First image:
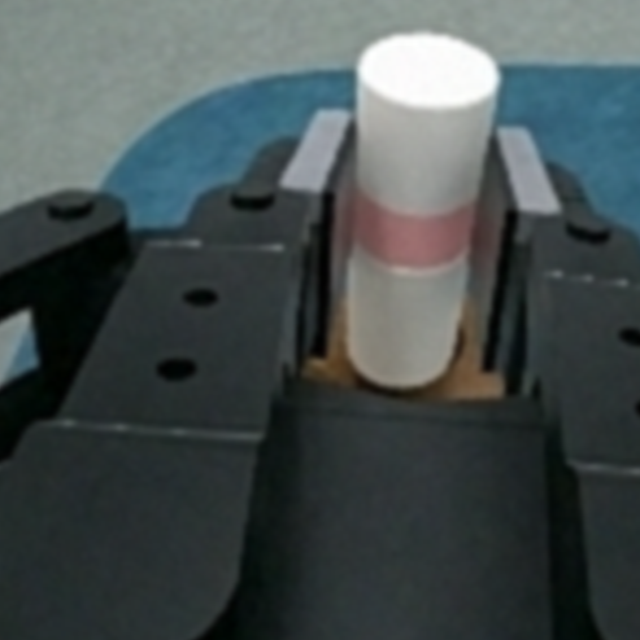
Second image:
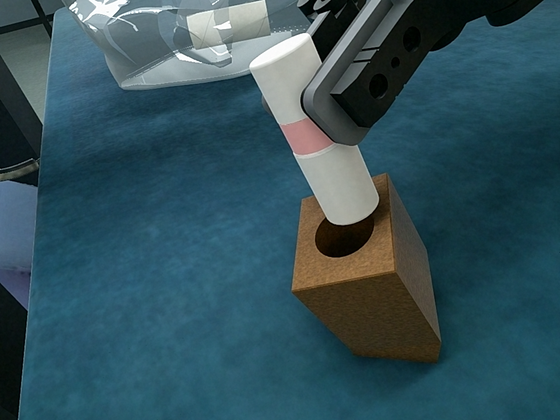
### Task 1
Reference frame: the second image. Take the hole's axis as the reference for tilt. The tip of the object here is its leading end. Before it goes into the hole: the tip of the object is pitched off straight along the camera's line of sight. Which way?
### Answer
Toward the lens
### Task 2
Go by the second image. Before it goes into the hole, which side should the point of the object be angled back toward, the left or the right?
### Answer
It should be angled back toward the right.
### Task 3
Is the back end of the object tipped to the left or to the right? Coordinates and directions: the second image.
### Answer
right
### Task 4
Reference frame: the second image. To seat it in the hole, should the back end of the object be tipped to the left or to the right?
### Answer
left
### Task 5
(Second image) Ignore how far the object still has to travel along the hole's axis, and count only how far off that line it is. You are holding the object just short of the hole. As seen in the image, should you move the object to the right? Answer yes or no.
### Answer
No
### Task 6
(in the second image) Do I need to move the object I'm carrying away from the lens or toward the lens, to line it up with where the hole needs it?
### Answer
I need to move it toward the lens.
